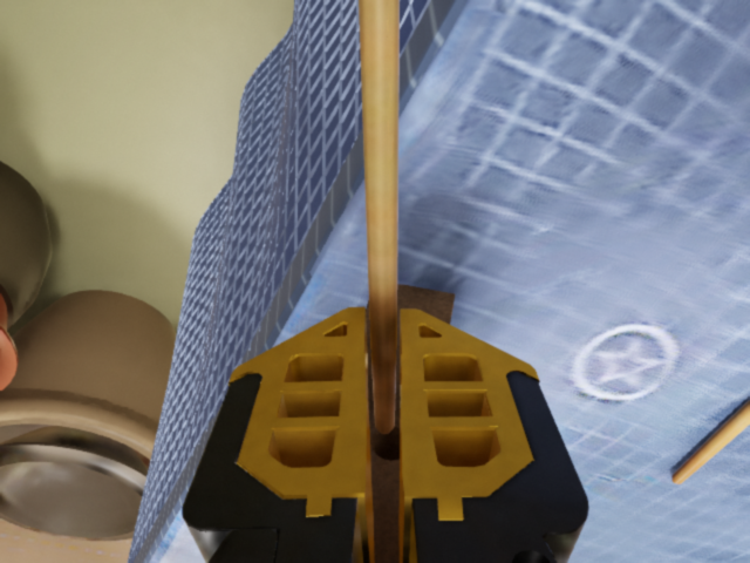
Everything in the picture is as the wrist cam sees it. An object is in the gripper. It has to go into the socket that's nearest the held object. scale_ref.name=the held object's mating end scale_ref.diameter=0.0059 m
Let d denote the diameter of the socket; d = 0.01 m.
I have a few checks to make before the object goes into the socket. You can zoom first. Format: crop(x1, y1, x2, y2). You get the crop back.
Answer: crop(310, 350, 470, 510)
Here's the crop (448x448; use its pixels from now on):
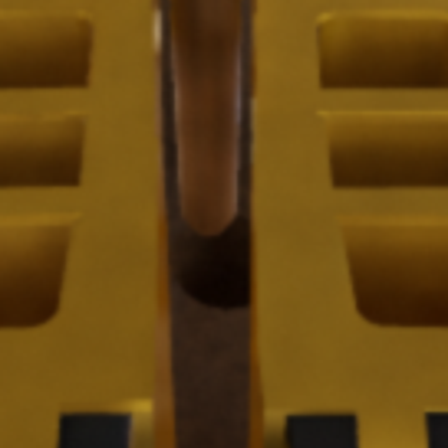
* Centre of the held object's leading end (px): [208, 224]
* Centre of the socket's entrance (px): [225, 260]
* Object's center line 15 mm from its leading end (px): [207, 108]
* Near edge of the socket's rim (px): [219, 309]
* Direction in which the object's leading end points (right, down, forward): [0.02, 0.79, 0.61]
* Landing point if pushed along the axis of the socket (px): [204, 262]
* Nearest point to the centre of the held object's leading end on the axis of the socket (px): [230, 222]
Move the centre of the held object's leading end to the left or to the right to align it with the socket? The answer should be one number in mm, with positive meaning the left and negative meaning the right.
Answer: -1.9
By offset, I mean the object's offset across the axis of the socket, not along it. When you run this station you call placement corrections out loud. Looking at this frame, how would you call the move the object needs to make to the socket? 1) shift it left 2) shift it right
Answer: 2
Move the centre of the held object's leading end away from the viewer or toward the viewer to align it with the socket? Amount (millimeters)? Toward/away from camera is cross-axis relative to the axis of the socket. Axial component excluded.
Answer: 0.5 mm away
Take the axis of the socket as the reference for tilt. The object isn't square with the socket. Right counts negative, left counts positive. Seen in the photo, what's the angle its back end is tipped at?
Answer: 5°
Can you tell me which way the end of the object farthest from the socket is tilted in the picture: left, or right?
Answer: Left
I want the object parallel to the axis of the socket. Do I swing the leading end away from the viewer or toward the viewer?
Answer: Away
